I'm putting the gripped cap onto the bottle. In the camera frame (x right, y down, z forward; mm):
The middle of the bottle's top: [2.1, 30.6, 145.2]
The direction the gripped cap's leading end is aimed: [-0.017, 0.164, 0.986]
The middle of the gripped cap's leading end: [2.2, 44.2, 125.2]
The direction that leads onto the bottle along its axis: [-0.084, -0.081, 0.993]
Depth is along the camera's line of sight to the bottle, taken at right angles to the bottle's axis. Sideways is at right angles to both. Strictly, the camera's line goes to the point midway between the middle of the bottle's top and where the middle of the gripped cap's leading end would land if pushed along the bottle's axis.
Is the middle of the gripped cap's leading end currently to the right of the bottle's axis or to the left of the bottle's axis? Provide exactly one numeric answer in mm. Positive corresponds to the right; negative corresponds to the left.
-4.8

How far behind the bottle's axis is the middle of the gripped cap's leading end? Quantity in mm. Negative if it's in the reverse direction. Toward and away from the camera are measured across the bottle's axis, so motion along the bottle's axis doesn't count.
11.0

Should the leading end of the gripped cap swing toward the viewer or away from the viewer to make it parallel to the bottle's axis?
Toward
